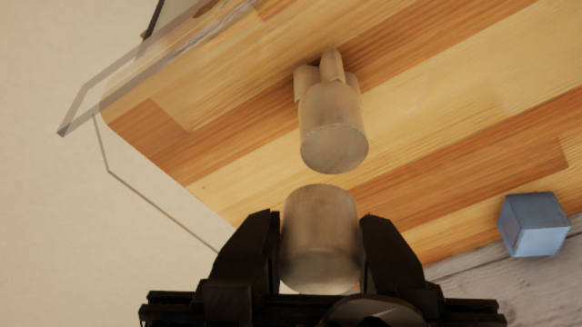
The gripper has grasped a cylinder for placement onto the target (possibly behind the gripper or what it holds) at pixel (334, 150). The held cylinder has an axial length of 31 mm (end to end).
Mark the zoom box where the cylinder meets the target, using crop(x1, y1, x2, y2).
crop(210, 97, 440, 327)
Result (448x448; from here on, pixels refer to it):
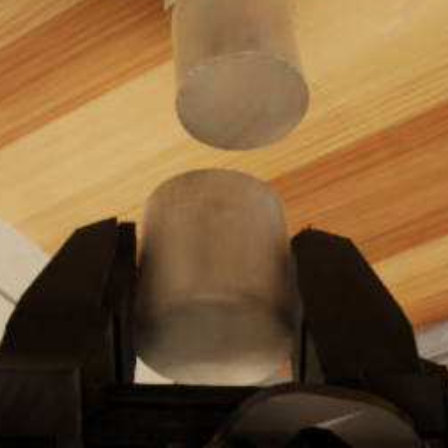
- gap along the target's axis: 24.7 mm
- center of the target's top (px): x=242, y=104
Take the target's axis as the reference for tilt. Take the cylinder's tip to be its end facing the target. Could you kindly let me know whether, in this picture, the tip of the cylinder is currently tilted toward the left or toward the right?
The tip is tilted toward the right.
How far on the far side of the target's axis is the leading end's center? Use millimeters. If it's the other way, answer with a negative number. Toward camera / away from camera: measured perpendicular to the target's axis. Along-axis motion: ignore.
6.4
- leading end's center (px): x=214, y=215
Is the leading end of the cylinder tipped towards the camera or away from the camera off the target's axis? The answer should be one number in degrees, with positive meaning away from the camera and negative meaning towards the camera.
2
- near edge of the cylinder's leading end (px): x=208, y=164
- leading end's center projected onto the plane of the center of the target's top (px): x=207, y=129
